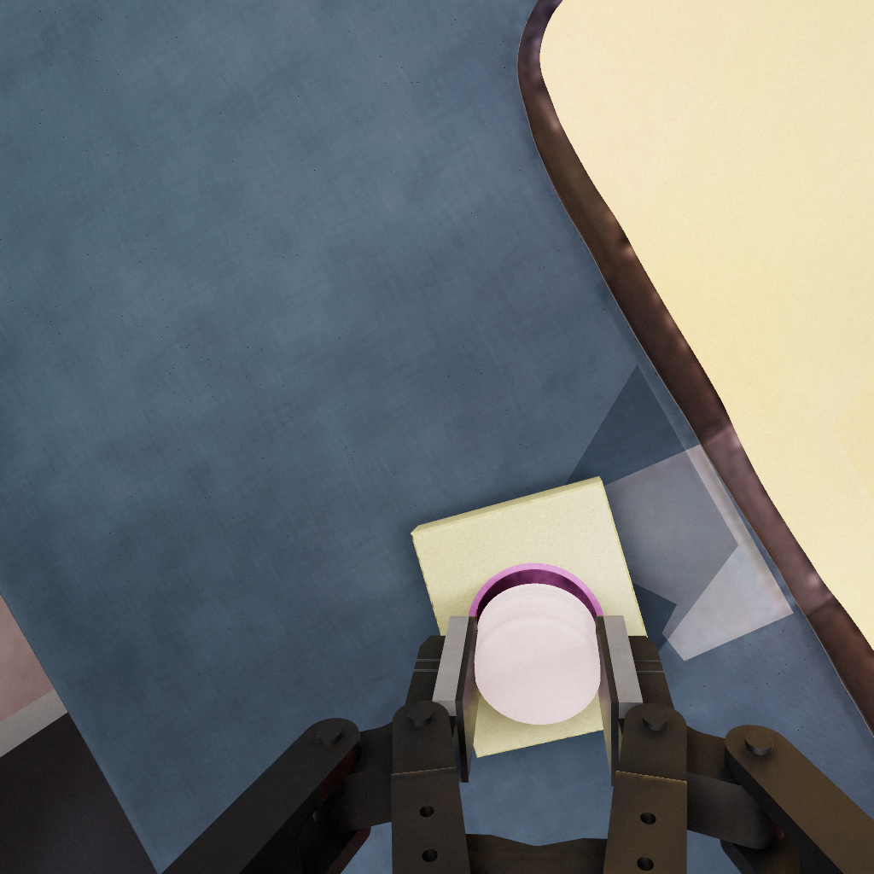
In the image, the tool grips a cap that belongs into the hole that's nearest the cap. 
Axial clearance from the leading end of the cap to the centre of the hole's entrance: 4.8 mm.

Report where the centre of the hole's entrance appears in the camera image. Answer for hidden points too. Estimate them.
(535, 631)

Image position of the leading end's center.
(536, 635)

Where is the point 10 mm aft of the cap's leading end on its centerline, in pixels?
(536, 657)

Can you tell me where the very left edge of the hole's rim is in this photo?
(473, 625)

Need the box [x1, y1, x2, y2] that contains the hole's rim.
[473, 569, 599, 692]

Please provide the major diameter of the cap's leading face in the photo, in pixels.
120

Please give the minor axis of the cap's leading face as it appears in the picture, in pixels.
102

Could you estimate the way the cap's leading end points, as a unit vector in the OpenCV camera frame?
[0.12, -0.33, 0.94]

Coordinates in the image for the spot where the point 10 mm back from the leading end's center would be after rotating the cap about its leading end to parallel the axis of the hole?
(535, 648)

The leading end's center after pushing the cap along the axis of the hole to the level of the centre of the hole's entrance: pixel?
(536, 630)

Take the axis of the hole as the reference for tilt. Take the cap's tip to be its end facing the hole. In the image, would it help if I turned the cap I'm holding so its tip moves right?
Yes

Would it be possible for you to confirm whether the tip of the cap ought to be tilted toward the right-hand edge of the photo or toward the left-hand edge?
It ought to be tilted toward the right-hand edge.

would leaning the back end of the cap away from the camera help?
no

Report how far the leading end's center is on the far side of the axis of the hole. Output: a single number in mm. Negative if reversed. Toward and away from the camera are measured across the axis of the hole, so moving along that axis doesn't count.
0

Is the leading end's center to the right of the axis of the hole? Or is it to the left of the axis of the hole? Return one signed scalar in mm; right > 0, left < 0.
0

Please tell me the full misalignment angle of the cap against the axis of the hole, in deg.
16
